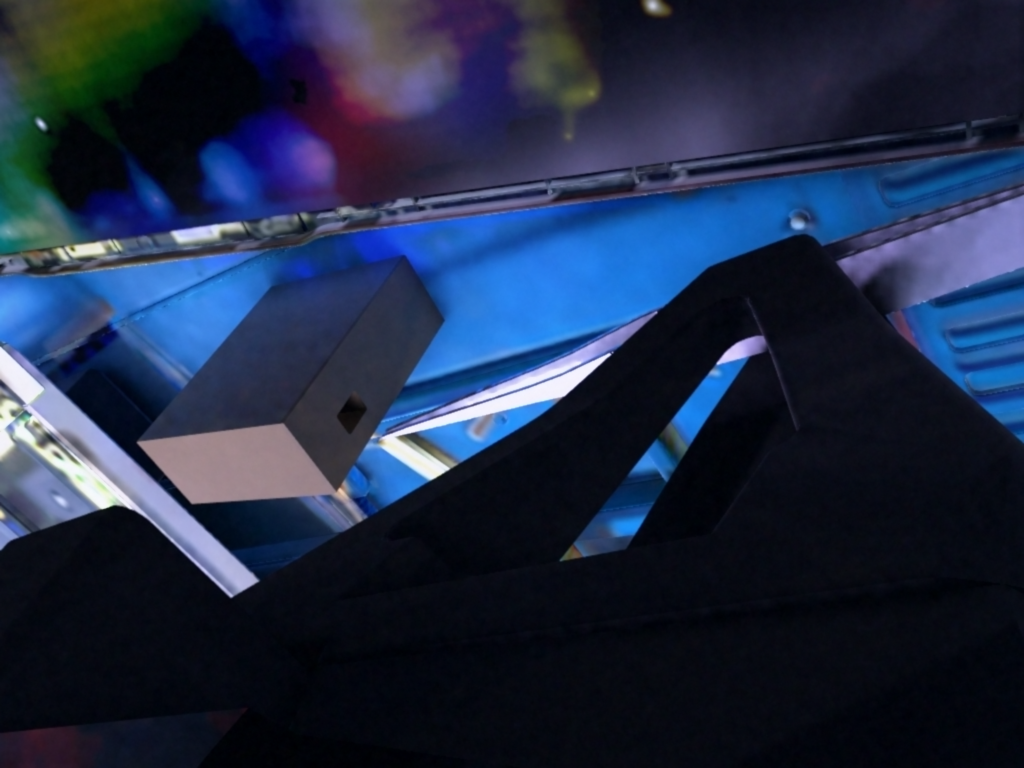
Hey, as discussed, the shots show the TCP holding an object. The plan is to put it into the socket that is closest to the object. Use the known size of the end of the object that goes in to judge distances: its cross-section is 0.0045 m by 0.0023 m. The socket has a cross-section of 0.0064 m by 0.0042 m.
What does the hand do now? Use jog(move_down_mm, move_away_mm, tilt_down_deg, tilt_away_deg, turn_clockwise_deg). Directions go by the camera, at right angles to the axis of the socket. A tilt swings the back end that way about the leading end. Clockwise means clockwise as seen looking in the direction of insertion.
jog(-4.1, -7.0, 9, 3, -2)
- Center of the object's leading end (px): [385, 433]
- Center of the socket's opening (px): [352, 412]
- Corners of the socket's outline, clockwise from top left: [354, 389], [367, 408], [349, 435], [336, 416]
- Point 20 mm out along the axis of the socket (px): [451, 399]
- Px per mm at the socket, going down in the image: 6.2
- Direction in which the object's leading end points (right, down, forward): [-0.78, 0.26, 0.57]
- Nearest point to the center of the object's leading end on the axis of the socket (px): [354, 412]
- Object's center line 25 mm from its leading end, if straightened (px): [510, 419]
